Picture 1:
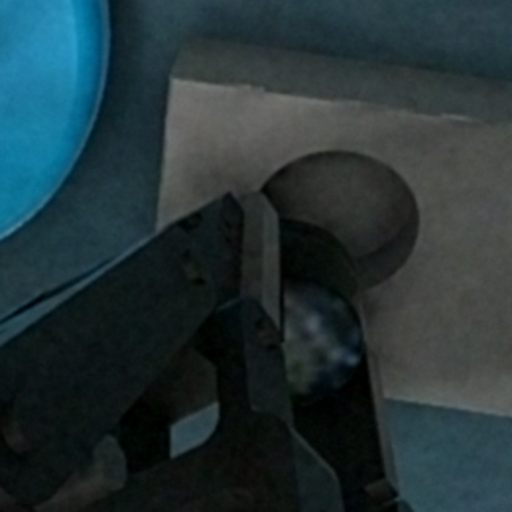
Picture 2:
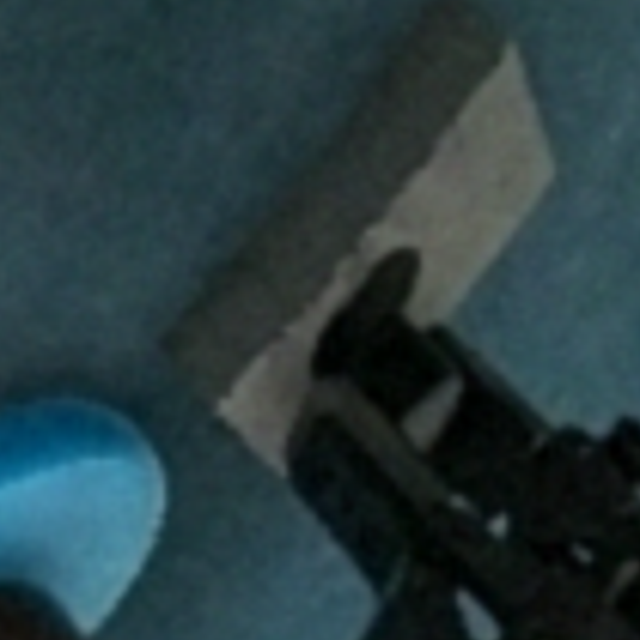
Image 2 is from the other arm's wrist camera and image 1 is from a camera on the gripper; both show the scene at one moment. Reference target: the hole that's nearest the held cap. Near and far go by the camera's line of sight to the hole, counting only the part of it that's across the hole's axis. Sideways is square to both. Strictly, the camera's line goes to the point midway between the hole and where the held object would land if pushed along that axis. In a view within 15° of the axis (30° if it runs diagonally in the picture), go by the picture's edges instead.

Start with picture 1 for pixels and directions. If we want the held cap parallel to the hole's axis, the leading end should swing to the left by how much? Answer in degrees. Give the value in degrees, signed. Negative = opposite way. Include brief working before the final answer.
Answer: Leading end at x=280, y=281
10 mm back along its center line: x=279, y=315
If it were straight, that would be at x=277, y=314
The difference has a component of 1.8 px to the right
At about 5.38 px/mm, that's 1.8 / 5.38 = 0.3 mm
Its back end leans asin(0.3 / 10) = 2° that way, so its leading end points to the left
Answer: -2

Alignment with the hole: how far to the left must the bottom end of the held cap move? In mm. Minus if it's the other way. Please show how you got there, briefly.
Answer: Leading end at x=280, y=281, hole at x=332, y=225
Gap along the axis ≈ 1.5 mm
Pushed straight in, it lands at x=281, y=276
Its miss has a component of 48.7 px to the left
Scale that way ≈ 5.17 px/mm
Offset = 48.7 / 5.17 = 9.4 mm
Answer: -9.4

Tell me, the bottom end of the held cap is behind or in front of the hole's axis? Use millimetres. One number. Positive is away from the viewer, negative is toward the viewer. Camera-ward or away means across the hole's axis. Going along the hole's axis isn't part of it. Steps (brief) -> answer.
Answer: Picture 1: leading end at x=280, y=281, hole at x=332, y=225
Picture 2: leading end at x=356, y=372, hole at x=366, y=316
Let g be the gap along the axis, d the offset away from picture 1's camera, and s the offset to the right in picture 1
s ≈ -9.4 mm
In picture 1 it looks 11.0 mm out along the axis: 0.55 g + 0.84 d + 0.04 s = 11.0
In picture 2 it looks 6.1 mm out along the axis: 0.93 g + 0.36 d - 0.02 s = 6.1
Solving: g = 1.5 mm, d = 12.6 mm
Answer: 12.6

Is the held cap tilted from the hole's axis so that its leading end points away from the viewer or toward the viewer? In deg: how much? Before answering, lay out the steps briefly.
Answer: Leading end at x=280, y=281
10 mm back along its center line: x=279, y=315
If it were straight, that would be at x=277, y=314
The difference has a component of 0.8 px away from the viewer
At about 4.35 px/mm, that's 0.8 / 4.35 = 0.2 mm
Its back end leans asin(0.2 / 10) = 1° that way, so its leading end points toward the viewer
Answer: 1° toward
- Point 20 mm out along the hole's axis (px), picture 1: x=332, y=290
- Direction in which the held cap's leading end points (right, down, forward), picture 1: [0.04, -0.42, 0.91]
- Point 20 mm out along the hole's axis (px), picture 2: x=426, y=387
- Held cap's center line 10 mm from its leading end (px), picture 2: x=386, y=405
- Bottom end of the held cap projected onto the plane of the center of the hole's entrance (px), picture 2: x=352, y=367

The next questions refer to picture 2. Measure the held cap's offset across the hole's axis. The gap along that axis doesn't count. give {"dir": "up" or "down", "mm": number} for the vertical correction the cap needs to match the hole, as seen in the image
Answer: {"dir": "up", "mm": 8.6}

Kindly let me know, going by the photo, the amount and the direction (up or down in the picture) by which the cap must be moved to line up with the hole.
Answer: Up, 8.6 mm
